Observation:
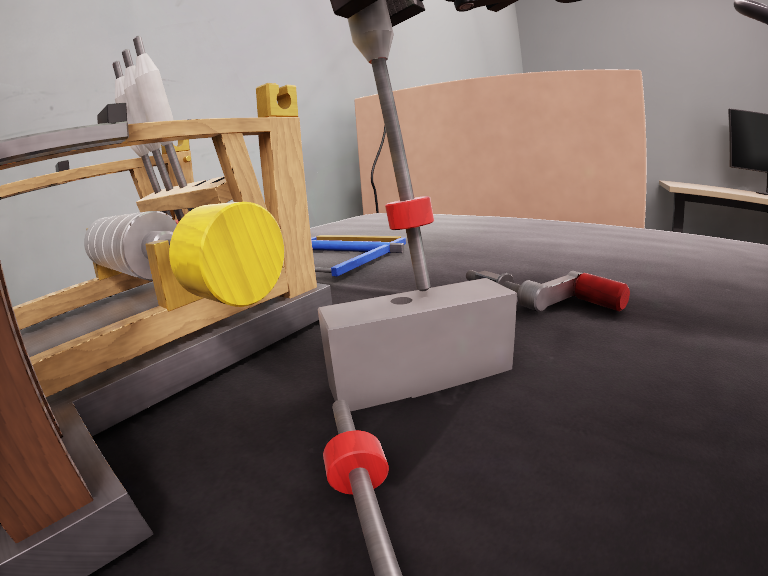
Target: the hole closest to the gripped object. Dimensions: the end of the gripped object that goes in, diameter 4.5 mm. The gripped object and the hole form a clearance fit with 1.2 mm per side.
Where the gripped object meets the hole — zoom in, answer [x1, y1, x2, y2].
[370, 210, 500, 340]
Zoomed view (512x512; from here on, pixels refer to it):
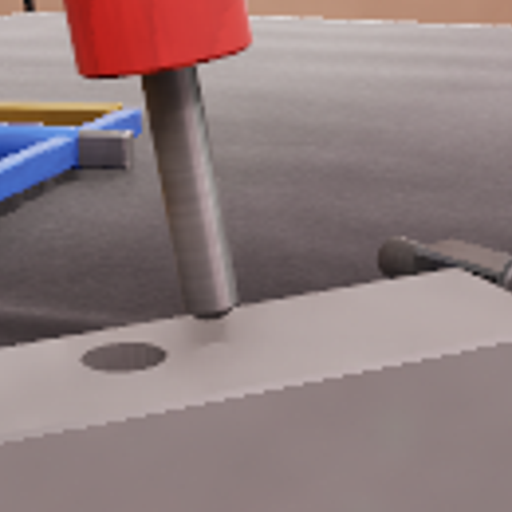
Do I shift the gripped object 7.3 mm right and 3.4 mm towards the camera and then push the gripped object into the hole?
Not yet. That move goes the wrong way. Swing the gripped object's tail end 7° right and 2° towards the camera, pivoting on its lower end. Shift the gripped object 7.3 mm left and 3.4 mm towards the camera. Then guide it straight in.
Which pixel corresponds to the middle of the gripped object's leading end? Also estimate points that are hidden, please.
(213, 315)
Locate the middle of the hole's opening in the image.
(124, 357)
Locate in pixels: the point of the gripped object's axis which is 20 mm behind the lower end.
(168, 73)
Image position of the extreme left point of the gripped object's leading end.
(185, 319)
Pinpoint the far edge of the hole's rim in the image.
(124, 342)
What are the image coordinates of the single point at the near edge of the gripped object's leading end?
(214, 322)
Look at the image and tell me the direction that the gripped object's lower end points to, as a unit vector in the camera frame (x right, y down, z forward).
[0.20, 0.95, 0.26]
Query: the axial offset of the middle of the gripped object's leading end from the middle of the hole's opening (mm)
2.0 mm
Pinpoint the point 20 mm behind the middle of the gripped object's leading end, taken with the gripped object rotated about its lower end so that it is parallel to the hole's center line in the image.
(201, 70)
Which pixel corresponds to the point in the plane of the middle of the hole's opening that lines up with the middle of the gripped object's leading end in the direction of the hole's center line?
(214, 338)
